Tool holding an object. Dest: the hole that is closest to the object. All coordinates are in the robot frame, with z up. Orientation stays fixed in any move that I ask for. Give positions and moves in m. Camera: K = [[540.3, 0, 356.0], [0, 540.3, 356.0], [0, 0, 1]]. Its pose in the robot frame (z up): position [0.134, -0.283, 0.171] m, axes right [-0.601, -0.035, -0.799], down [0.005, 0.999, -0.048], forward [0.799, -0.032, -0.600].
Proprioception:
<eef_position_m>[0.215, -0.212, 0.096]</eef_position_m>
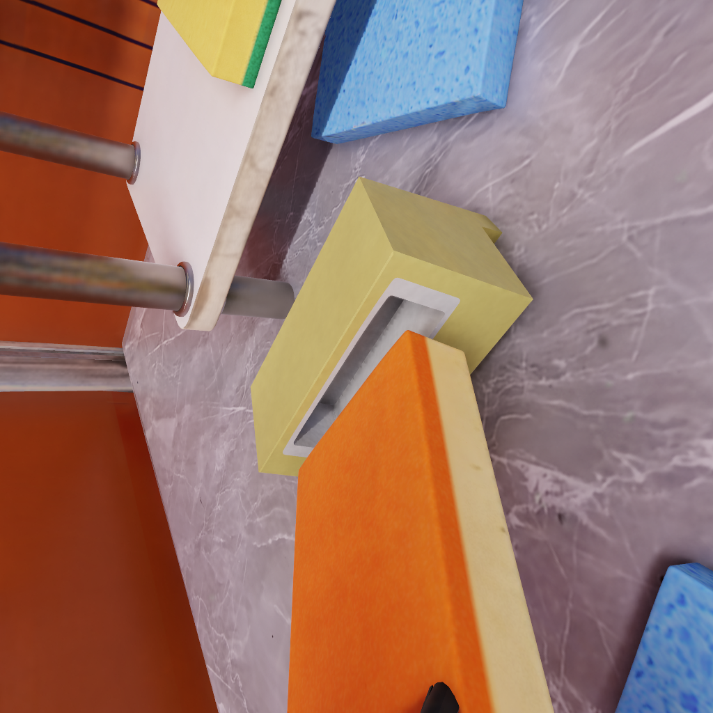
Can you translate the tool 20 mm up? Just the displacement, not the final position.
[0.000, 0.000, 0.020]
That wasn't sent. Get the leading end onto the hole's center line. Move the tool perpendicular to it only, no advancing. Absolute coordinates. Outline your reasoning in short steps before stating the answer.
Now at [0.215, -0.212, 0.096]
Move by [0.001, 0.002, -0.001]
x: 0.215 + 0.001 = 0.216
y: -0.212 + 0.002 = -0.210
z: 0.096 - 0.001 = 0.095
=> [0.216, -0.210, 0.095]
